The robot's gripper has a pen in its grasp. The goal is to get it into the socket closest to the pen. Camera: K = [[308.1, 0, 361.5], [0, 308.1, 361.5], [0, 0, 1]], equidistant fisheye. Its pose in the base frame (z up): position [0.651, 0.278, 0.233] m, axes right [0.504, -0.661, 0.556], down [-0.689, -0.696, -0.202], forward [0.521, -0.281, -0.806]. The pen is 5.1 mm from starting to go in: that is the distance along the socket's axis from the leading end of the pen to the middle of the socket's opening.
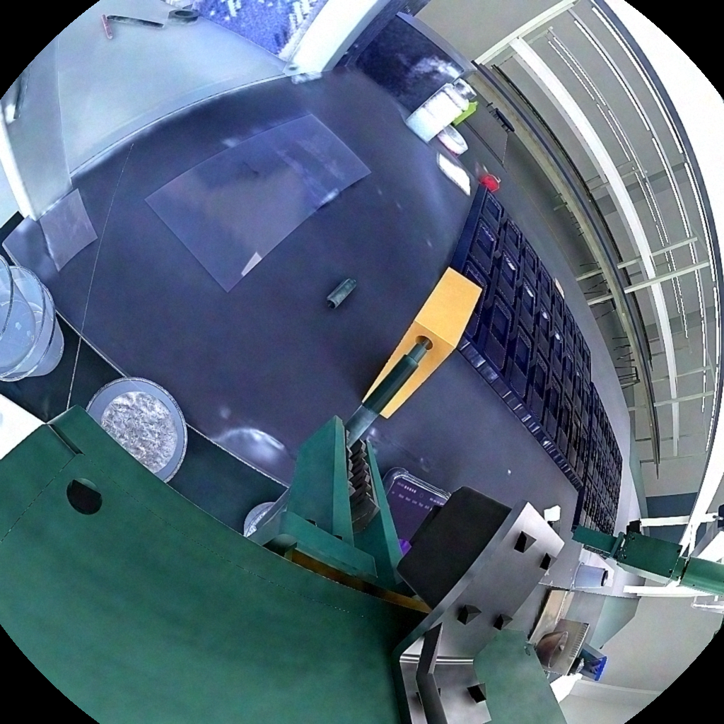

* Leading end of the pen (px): [428, 339]
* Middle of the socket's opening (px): [423, 342]
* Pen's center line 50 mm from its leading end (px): [362, 418]
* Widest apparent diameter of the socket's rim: 19 px
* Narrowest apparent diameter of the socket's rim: 12 px
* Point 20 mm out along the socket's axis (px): [408, 369]
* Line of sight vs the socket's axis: 49°
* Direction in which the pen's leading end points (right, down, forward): [0.65, -0.74, 0.16]
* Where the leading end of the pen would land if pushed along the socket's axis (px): [432, 333]

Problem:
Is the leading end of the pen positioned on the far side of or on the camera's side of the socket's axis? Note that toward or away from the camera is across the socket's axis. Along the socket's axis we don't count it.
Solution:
Camera's side

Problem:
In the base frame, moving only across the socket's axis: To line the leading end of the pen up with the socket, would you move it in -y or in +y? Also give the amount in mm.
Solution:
-y, 3.7 mm

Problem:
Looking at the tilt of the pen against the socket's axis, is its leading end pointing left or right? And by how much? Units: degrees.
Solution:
Right, 8°

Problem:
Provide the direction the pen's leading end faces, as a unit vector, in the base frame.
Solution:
[0.92, 0.04, 0.38]

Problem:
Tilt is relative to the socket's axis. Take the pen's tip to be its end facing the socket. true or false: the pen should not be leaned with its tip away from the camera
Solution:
false

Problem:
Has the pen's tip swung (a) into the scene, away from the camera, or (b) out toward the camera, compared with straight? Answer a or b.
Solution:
b

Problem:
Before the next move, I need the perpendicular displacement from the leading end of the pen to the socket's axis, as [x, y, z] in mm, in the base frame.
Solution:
[0.0, -3.7, -9.1]
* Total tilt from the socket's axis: 23°
